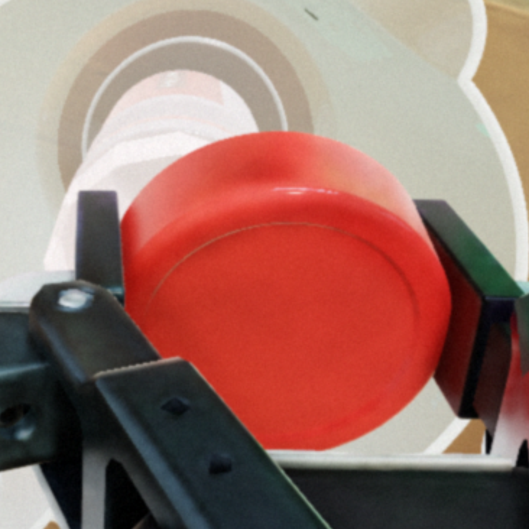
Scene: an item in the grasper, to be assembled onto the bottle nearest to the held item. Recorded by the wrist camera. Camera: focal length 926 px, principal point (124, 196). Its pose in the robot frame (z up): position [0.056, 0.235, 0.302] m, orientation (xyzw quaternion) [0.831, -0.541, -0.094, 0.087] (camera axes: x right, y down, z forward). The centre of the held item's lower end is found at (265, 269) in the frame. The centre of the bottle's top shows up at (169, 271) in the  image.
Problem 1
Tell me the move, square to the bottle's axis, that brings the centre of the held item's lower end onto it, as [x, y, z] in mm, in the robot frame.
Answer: [-11.6, 13.5, 0.0]
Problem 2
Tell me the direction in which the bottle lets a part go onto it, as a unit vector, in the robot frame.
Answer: [0.00, 0.00, -1.00]
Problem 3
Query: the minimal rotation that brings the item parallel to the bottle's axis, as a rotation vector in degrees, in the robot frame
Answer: [-9, 13, 0]
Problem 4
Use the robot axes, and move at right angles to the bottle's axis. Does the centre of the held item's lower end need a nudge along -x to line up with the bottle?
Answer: yes
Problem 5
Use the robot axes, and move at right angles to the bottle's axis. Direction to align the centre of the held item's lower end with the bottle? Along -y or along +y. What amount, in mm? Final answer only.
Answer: 13.5 mm +y
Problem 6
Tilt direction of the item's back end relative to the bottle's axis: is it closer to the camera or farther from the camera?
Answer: farther
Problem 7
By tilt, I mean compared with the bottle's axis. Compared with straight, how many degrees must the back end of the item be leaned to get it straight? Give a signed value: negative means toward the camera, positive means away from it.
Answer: -16°
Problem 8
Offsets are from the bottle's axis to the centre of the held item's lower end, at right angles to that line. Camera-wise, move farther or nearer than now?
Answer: Farther
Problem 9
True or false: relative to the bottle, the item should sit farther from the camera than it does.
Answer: True
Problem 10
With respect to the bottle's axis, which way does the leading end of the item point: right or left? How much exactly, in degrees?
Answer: 1° left
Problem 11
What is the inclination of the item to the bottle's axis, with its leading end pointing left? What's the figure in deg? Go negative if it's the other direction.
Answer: 1
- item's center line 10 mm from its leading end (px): (273, 303)
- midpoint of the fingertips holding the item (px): (255, 235)
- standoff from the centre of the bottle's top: 13.2 mm
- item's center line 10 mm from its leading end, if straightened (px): (270, 288)
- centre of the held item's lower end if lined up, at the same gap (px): (168, 295)
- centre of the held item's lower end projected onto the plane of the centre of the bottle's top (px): (259, 246)
